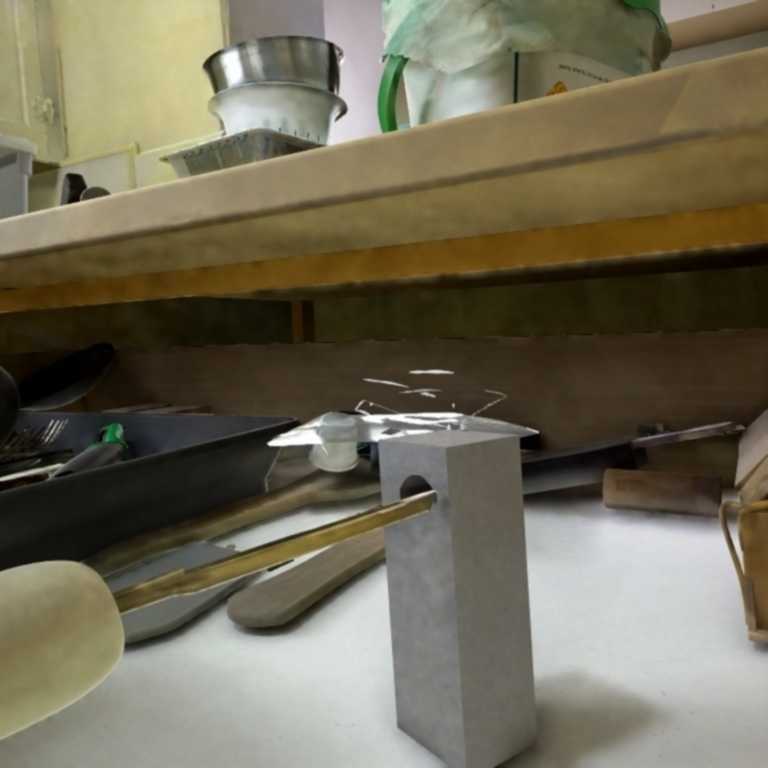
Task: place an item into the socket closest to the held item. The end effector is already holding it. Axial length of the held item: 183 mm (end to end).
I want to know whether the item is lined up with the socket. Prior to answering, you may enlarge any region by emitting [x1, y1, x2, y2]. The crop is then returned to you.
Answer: [300, 360, 560, 620]
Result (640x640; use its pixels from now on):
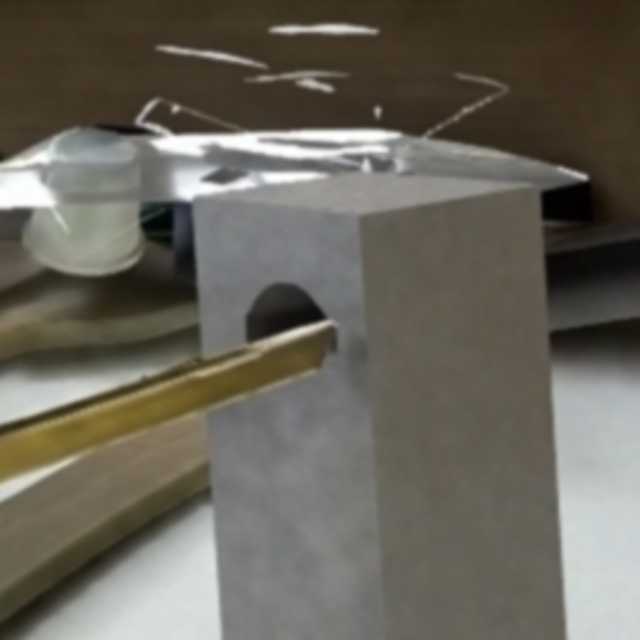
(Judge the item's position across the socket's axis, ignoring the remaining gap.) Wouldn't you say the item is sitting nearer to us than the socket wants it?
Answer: Yes
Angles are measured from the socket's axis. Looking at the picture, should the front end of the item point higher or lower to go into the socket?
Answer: lower
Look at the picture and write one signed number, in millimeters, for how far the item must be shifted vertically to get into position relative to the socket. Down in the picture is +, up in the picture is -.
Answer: -1 mm
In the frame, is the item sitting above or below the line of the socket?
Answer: Below
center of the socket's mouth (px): [288, 320]
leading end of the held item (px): [334, 324]
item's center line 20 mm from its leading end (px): [158, 394]
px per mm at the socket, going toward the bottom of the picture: 10.6
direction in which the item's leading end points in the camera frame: [0.78, -0.19, 0.60]
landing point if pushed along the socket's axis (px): [343, 322]
